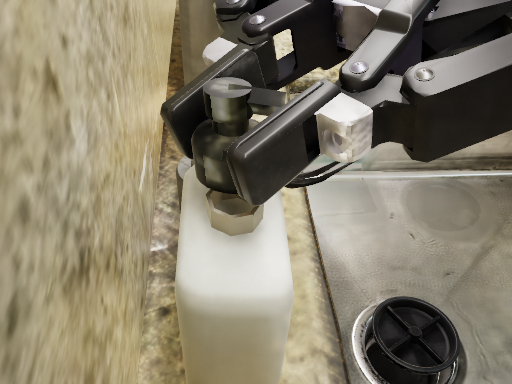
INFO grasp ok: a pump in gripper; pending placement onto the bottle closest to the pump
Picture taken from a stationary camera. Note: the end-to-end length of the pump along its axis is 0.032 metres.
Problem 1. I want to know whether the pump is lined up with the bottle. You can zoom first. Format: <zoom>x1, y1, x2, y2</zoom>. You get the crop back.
<zoom>170, 50, 390, 270</zoom>
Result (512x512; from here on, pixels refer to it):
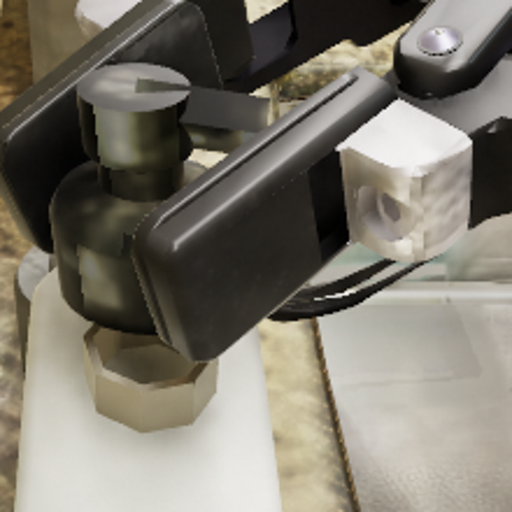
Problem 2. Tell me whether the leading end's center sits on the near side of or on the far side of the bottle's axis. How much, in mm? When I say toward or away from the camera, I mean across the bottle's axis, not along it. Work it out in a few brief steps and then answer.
Leading end at [150, 286], bottle at [150, 342]
Gap along the axis ≈ 10.6 mm
Pushed straight on, it lands at [150, 340]
Its miss has a component of 2.5 px to the far side
Scale that way ≈ 4.86 px/mm
Offset = 2.5 / 4.86 = 0.5 mm
So: far side, 0.5 mm
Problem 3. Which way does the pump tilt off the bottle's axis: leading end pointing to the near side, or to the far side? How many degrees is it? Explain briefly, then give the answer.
If it were straight, the pump would be seen about 48° from end-on
It's seen about 54° from end-on
Its top leans 54 - 48 = 6° to the far side, so its leading end points to the near side
So: near side, 6°
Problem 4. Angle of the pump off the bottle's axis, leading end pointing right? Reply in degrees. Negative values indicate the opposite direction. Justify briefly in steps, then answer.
Leading end at [150, 286]
30 mm back along its center line: [133, 89]
If it were straight, that would be at [150, 102]
The difference has a component of 17.8 px left
At about 8.2 px/mm, that's 17.8 / 8.2 = 2.2 mm
Its top leans asin(2.2 / 30) = 4° that way, so its leading end points right
So: +4
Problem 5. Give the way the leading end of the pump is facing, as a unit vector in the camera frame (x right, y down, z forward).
[0.05, 0.78, 0.62]
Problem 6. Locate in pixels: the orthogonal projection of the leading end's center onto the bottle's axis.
[151, 288]
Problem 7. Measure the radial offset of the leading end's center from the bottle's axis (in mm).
0.5 mm
